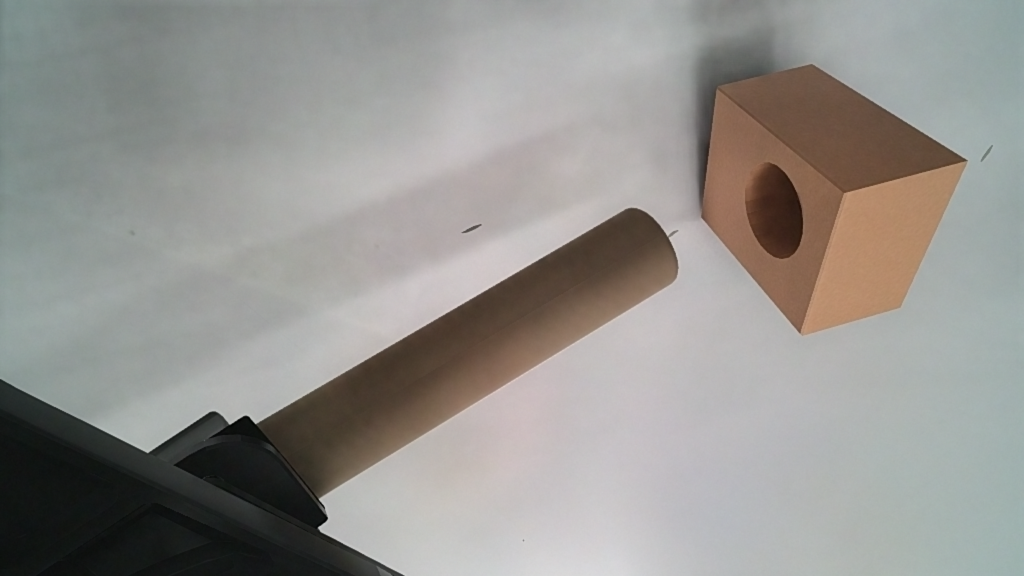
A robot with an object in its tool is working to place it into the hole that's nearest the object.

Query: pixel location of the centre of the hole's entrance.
(771, 211)

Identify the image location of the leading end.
(654, 242)

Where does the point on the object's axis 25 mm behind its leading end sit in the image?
(583, 284)

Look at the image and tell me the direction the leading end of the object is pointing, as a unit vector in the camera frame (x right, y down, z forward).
[0.86, -0.50, 0.14]

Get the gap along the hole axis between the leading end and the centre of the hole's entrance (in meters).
0.0366 m

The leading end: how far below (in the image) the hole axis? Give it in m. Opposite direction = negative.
0.0002

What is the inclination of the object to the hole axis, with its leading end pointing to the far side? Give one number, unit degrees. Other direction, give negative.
2.4

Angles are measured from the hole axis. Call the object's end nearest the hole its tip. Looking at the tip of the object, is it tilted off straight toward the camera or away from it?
Away

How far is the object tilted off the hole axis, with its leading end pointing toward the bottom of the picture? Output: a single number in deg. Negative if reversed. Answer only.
-15.3

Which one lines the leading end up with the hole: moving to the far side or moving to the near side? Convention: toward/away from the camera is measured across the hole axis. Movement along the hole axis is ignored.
Near side

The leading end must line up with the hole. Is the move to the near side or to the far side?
Near side
